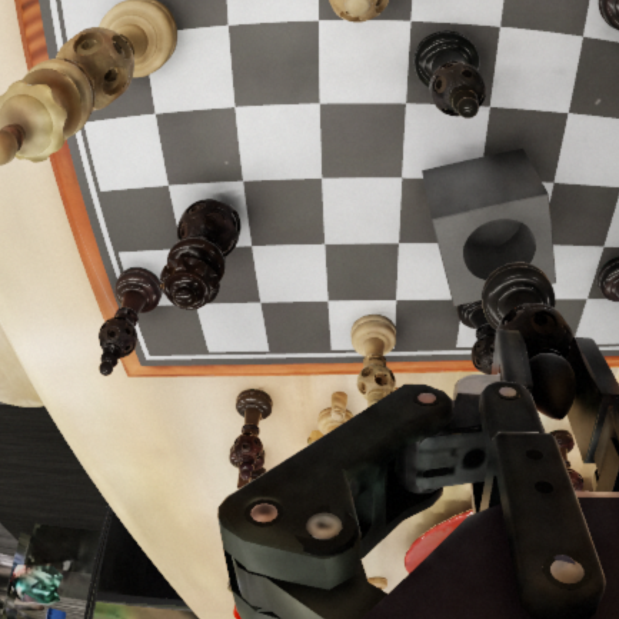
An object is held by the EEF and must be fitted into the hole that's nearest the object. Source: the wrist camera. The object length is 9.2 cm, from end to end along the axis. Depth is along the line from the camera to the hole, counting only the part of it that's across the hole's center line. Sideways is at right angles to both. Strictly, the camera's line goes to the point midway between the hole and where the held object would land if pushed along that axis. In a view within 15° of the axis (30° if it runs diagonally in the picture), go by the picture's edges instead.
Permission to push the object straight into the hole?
Not yet. Tilt the object's back end 20 deg away from the viewer, pivoting on its leading end. Then guide it straight in.
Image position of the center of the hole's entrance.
[500, 251]
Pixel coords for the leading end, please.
[516, 295]
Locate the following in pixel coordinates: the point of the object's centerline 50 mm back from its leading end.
[534, 350]
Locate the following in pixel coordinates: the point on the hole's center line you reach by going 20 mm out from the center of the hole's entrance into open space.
[509, 278]
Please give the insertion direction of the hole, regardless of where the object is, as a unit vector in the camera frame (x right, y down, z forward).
[-0.10, -0.69, 0.71]
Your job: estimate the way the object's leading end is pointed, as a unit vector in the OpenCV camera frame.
[0.02, -0.42, 0.91]
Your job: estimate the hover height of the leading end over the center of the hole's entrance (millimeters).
31.6 mm
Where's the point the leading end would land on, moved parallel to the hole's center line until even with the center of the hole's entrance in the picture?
[500, 250]
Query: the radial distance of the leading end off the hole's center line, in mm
0.5 mm
